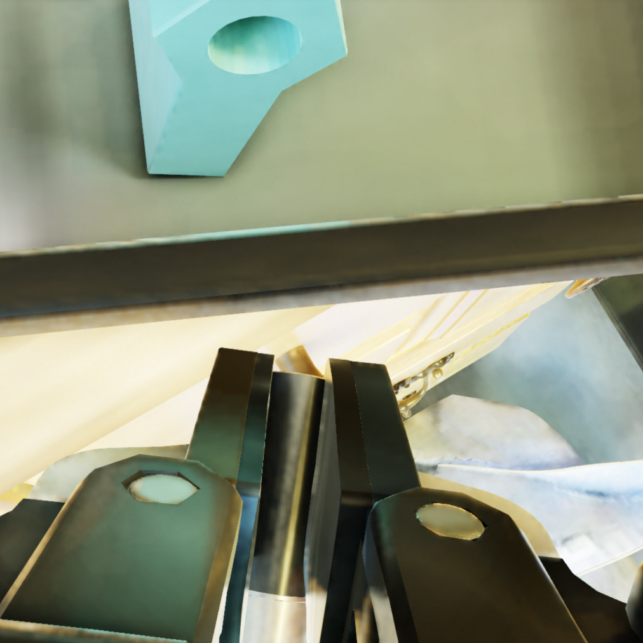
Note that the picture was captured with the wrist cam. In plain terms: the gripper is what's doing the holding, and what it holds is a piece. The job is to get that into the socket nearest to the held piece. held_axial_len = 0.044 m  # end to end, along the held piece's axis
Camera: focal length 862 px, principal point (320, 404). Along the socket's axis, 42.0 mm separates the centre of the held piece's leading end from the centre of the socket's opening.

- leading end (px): (299, 378)
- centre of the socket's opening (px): (255, 46)
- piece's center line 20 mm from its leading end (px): (277, 540)
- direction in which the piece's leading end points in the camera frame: [0.13, -0.98, 0.12]
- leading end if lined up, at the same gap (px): (298, 372)
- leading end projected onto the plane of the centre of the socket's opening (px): (257, 63)
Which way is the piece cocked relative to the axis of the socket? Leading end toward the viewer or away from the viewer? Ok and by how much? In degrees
1 degree toward
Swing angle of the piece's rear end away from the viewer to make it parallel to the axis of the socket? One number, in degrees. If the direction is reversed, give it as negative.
-1
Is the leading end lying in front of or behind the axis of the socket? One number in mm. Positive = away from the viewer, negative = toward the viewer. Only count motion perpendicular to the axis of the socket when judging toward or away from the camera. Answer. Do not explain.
3.9
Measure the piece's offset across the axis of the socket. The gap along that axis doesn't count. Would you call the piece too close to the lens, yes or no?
No
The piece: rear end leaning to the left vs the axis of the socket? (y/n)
yes
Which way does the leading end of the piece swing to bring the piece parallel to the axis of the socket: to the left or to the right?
left
